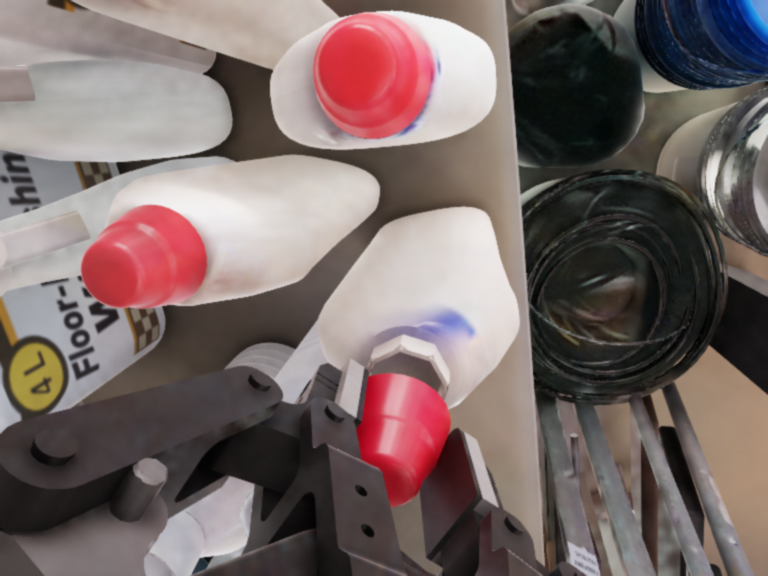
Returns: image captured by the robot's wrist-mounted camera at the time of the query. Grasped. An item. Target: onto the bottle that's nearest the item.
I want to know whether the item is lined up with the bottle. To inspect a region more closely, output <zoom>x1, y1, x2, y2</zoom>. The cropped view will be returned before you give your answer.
<zoom>320, 270, 530, 480</zoom>
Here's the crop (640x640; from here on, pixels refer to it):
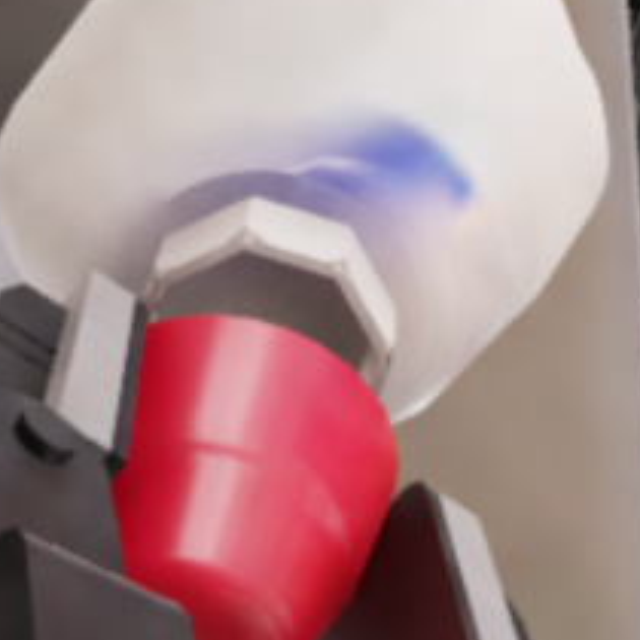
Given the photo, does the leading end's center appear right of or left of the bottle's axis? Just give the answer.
left
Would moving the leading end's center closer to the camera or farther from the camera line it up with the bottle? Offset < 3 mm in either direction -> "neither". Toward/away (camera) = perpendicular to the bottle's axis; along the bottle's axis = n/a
closer
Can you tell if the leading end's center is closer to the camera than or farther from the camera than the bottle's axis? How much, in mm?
farther, 7.4 mm
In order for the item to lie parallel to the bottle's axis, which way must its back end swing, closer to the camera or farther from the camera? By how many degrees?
closer, 11°
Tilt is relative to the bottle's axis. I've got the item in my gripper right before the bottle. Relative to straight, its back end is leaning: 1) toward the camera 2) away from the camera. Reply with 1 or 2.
2
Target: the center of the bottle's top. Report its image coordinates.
(257, 364)
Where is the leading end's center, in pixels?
(230, 446)
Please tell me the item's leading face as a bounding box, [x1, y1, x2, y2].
[67, 309, 397, 571]
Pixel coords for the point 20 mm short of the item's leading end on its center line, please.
(200, 589)
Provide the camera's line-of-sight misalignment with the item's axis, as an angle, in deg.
42°
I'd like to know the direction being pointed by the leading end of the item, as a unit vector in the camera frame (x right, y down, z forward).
[0.16, -0.46, 0.87]
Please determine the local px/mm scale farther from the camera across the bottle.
8.5
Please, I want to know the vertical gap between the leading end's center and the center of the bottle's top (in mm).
4.8 mm
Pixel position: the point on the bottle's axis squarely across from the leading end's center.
(252, 385)
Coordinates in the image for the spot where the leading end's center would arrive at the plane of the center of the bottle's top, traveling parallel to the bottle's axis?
(235, 423)
